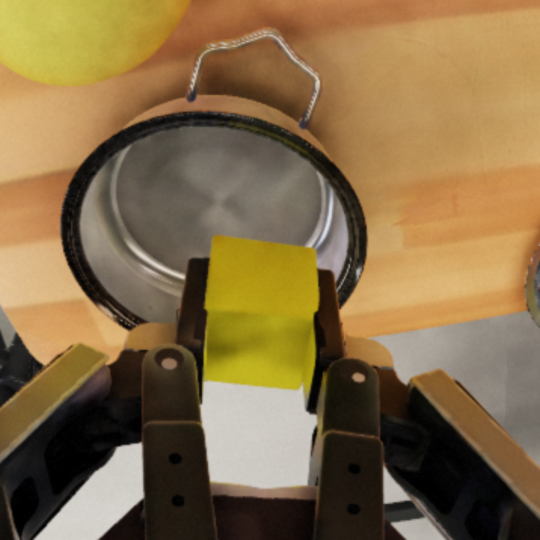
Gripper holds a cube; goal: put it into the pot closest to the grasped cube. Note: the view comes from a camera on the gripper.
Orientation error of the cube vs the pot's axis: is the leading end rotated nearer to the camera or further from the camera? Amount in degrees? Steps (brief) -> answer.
If it were straight, the cube would be seen about 42° from end-on
It's seen about 43° from end-on
Its back end leans 43 - 42 = 1° further from the camera, so its leading end points nearer to the camera
Answer: 1° nearer

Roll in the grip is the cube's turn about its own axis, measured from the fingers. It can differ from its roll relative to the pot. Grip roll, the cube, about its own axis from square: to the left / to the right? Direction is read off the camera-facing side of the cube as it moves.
Right

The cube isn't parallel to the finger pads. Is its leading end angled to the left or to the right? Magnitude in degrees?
0°

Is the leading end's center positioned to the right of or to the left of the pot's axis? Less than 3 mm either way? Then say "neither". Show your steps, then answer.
Leading end at (257, 277), pot at (211, 252)
Gap along the axis ≈ 18.8 mm
Pushed straight in, it lands at (258, 238)
Its miss has a component of 45.6 px to the right
Scale that way ≈ 3.13 px/mm
Offset = 45.6 / 3.13 = 14.6 mm
Answer: Right

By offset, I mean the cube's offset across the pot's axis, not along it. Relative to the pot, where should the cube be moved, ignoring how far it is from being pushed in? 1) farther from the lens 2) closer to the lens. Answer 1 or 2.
1

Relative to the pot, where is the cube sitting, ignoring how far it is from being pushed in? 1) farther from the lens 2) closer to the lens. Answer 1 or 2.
2
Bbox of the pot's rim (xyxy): [66, 118, 361, 352]
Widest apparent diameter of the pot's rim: 297 px
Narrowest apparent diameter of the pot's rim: 232 px
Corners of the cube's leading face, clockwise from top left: (213, 232), (316, 246), (297, 317), (203, 306)
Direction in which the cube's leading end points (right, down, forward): [-0.07, -0.59, 0.80]
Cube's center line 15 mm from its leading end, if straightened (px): (256, 313)
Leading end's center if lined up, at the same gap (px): (207, 292)
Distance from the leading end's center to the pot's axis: 16.4 mm
